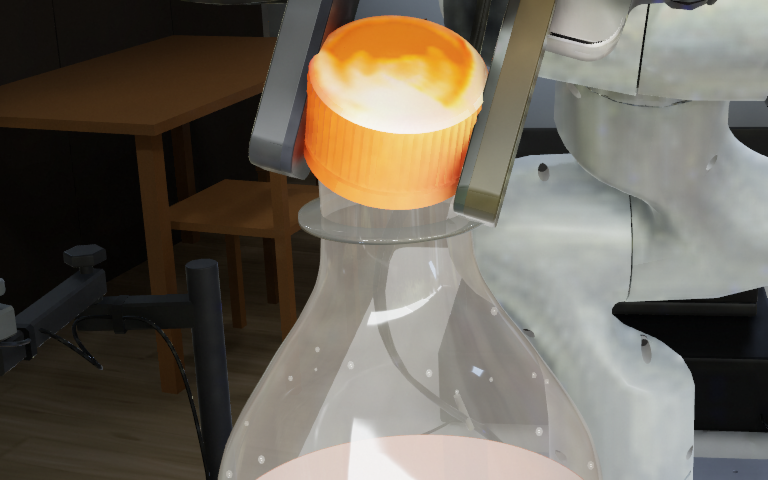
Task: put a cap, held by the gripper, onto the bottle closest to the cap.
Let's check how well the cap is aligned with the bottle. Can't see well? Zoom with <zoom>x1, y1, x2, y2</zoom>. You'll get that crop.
<zoom>200, 0, 580, 380</zoom>
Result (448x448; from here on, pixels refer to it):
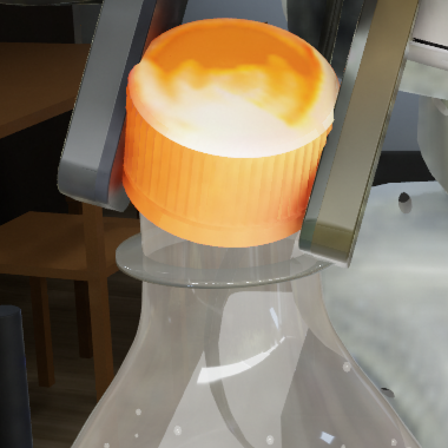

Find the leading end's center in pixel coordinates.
(225, 172)

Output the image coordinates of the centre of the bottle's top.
(229, 242)

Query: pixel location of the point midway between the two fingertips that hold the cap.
(204, 232)

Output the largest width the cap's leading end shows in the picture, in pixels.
209

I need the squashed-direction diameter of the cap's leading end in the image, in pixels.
141

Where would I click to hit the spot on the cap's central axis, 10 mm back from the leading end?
(231, 118)

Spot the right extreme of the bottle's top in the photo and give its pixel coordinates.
(345, 237)

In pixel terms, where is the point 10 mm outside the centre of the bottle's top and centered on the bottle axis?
(226, 174)

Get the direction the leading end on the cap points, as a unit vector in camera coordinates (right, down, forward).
[-0.08, 0.68, 0.73]

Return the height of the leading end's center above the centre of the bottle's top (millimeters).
10.4

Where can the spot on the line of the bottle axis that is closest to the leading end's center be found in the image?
(226, 172)

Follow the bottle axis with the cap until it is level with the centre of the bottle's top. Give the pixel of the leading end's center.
(228, 243)

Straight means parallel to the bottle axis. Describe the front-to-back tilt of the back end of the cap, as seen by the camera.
Leaning toward the camera

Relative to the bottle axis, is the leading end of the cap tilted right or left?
left

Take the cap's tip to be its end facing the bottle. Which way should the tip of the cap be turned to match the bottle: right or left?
Right

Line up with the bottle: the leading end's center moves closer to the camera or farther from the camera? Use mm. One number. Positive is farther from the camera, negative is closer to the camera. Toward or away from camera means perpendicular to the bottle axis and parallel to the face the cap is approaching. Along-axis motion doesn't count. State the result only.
0.4
